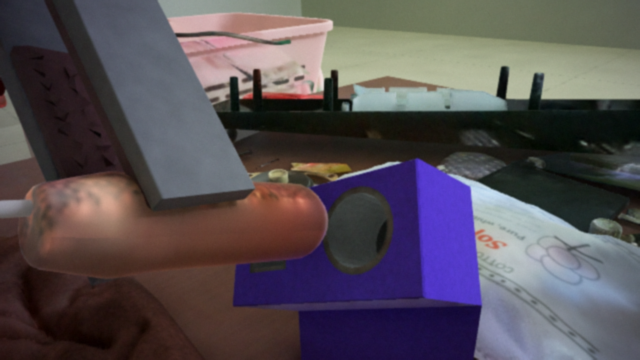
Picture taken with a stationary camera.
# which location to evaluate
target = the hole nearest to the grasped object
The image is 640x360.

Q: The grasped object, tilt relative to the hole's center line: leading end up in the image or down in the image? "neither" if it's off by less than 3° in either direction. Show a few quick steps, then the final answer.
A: Leading end at (310, 220)
50 mm back along its center line: (118, 228)
If it were straight, that would be at (117, 167)
The difference has a component of 56.8 px down in the image
At about 5.83 px/mm, that's 56.8 / 5.83 = 9.7 mm
Its tail end leans asin(9.7 / 50) = 11° that way, so its leading end points up in the image
=> Up
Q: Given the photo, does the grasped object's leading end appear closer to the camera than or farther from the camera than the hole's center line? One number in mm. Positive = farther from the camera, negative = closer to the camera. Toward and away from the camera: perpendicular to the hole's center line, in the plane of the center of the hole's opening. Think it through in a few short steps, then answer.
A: Leading end at (310, 220), hole at (355, 229)
Gap along the axis ≈ 18.3 mm
Pushed straight in, it lands at (355, 232)
Its miss has a component of 0.4 px closer to the camera
Scale that way ≈ 2.74 px/mm
Offset = 0.4 / 2.74 = 0.1 mm
=> -0.1
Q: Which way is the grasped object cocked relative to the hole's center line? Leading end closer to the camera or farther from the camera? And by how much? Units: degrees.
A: 6° farther
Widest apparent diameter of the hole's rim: 76 px
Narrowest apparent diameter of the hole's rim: 58 px
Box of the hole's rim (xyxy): [327, 192, 387, 267]
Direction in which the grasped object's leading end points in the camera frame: [0.64, 0.04, 0.77]
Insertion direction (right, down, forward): [0.67, 0.25, 0.70]
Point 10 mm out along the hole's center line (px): (332, 222)
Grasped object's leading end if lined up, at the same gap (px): (311, 217)
